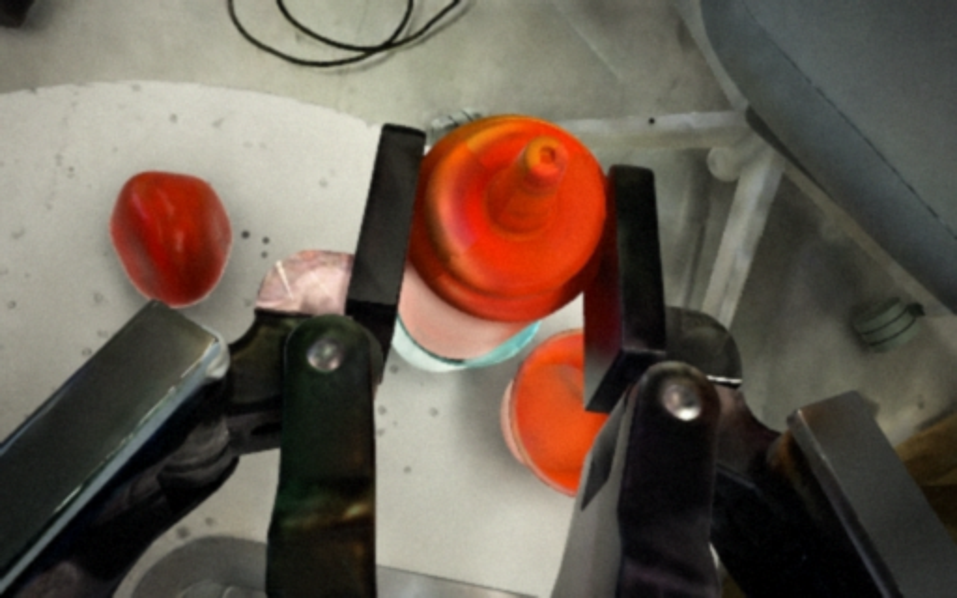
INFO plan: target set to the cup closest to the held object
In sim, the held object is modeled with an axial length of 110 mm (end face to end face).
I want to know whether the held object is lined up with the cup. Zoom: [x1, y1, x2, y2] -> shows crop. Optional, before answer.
[230, 0, 740, 510]
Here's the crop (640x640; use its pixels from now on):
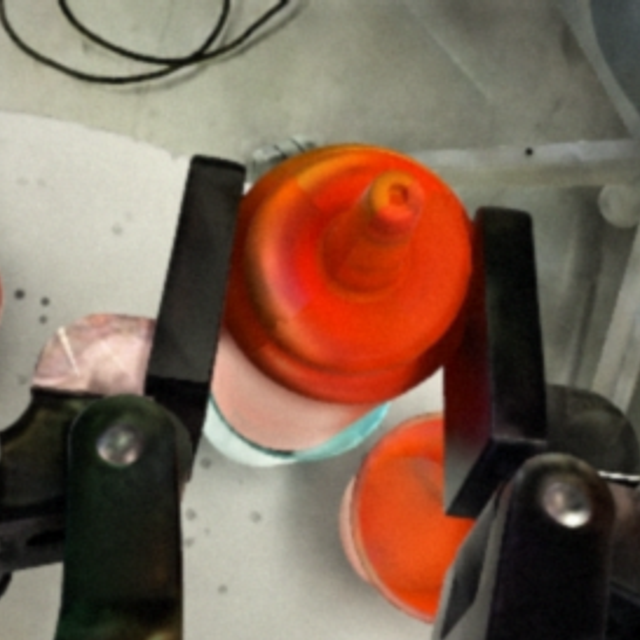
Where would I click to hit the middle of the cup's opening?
x=301, y=363
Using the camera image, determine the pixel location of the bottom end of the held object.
x=288, y=372
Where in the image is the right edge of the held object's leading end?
x=365, y=375
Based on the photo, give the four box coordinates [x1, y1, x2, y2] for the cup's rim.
[207, 274, 391, 455]
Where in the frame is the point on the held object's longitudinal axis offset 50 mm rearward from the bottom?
x=321, y=348
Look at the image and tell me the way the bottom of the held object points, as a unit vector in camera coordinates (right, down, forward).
[-0.13, 0.08, 0.99]
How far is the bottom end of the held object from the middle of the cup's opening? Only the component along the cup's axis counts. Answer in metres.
0.0229 m
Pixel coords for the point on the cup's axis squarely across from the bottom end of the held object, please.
x=322, y=342
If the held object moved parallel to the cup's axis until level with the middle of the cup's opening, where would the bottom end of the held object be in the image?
x=270, y=391
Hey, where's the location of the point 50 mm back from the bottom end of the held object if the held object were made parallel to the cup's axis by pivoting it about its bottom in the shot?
x=344, y=312
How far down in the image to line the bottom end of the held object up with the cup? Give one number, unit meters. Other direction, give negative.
-0.0071
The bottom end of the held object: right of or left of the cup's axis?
Left
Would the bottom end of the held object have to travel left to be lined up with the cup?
No
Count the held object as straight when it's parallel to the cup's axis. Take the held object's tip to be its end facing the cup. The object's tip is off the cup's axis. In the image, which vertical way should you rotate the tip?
Down
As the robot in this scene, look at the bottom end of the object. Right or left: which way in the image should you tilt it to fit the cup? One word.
left
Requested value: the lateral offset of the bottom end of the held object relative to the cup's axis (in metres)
0.0104 m
